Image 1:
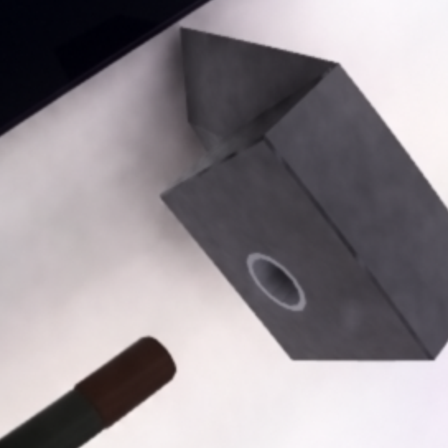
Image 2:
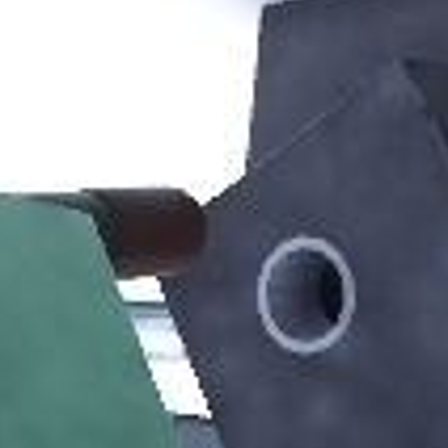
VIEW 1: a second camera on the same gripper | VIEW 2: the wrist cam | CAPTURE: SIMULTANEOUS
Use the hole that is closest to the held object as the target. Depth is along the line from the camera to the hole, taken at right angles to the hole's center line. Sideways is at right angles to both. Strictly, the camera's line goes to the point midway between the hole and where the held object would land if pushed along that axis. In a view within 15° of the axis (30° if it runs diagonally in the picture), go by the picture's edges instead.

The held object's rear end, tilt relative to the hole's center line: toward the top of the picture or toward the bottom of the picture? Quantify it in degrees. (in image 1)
6 degrees up
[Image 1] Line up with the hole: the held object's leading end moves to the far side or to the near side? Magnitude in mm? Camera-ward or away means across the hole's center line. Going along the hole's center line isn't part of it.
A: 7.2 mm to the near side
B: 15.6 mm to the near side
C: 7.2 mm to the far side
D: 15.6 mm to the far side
A
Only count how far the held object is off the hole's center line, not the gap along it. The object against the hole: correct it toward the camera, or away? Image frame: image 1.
toward the camera
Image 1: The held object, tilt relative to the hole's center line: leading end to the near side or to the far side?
far side
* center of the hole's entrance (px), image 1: (275, 282)
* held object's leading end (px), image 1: (161, 354)
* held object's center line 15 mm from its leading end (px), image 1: (106, 395)
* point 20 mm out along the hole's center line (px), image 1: (212, 347)
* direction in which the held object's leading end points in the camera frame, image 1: [0.79, -0.45, 0.42]
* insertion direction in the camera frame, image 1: [0.74, -0.59, 0.33]
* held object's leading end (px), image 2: (174, 229)
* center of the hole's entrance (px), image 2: (304, 295)
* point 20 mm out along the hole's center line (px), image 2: (212, 303)
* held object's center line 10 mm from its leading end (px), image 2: (129, 233)
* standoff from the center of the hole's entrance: 27.0 mm
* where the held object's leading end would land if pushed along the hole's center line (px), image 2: (301, 226)
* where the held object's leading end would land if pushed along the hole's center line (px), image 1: (245, 271)
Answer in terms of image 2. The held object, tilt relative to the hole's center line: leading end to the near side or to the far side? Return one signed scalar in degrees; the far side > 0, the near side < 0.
10
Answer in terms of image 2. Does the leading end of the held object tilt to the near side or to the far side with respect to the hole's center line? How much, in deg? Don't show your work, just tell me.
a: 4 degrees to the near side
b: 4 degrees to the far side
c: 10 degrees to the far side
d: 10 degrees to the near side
c
